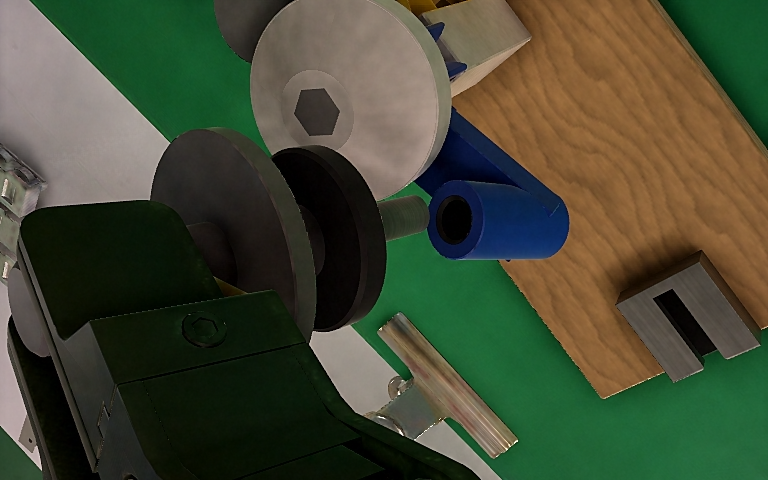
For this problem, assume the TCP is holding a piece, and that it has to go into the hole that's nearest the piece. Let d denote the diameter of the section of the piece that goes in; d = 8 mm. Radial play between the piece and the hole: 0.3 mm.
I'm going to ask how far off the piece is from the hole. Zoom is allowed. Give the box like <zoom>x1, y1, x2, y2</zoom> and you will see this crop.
<zoom>310, 120, 520, 330</zoom>
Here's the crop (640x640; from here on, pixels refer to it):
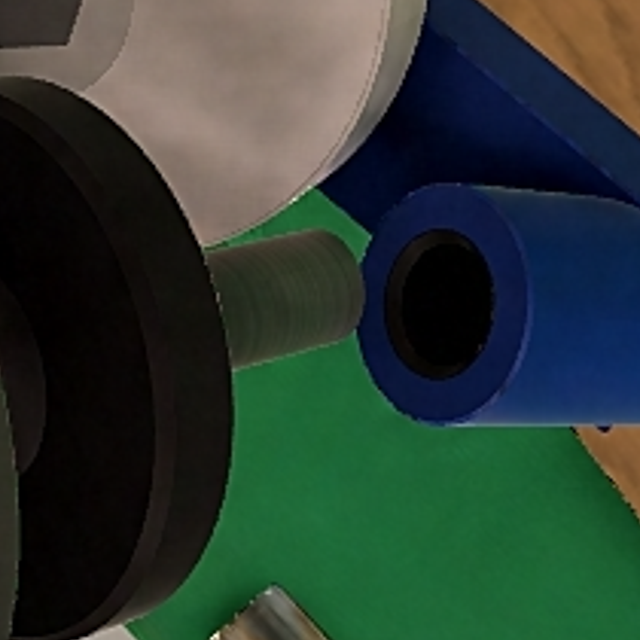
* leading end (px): (329, 284)
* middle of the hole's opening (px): (438, 303)
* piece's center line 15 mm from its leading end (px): (168, 323)
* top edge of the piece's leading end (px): (323, 226)
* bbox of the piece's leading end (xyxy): [287, 226, 372, 341]
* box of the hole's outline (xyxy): [393, 240, 485, 365]
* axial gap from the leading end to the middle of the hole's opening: 8 mm
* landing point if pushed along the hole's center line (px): (405, 286)

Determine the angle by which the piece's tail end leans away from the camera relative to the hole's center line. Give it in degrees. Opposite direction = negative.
-1

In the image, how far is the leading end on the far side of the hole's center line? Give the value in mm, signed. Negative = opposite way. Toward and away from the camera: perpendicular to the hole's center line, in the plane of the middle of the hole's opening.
3

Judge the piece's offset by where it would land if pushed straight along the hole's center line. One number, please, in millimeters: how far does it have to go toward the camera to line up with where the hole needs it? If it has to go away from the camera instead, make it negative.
+3 mm
